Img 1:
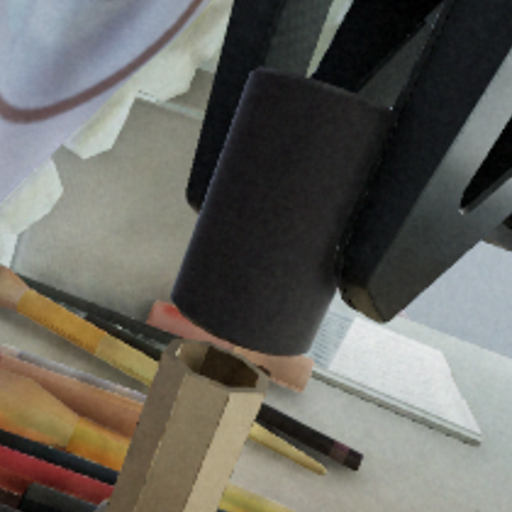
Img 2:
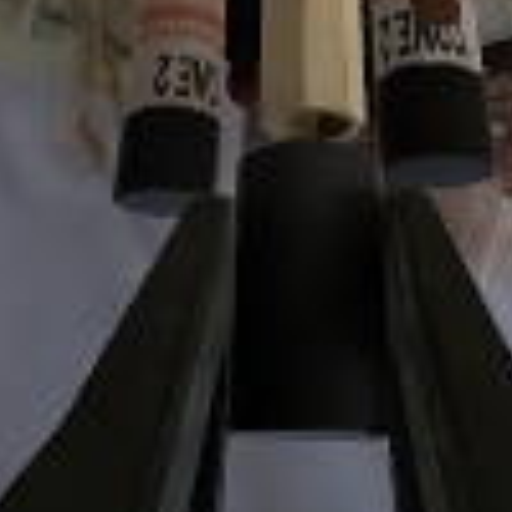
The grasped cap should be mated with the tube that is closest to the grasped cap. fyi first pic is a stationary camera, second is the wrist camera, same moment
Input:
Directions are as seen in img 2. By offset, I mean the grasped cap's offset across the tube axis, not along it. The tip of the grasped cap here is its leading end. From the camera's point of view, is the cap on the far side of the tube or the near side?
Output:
The near side
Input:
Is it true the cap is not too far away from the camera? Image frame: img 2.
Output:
Yes
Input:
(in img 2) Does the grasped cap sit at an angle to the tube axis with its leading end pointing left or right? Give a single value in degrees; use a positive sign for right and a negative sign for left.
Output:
0
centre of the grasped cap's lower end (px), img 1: (238, 323)
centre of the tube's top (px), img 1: (218, 364)
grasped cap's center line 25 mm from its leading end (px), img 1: (316, 128)
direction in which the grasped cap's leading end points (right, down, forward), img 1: [-0.33, 0.91, 0.27]
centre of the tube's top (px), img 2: (312, 125)
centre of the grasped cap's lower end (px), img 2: (309, 162)
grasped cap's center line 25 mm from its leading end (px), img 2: (310, 391)
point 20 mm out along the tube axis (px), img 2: (315, 290)
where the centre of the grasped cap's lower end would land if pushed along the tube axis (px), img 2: (308, 120)
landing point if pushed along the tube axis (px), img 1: (223, 361)
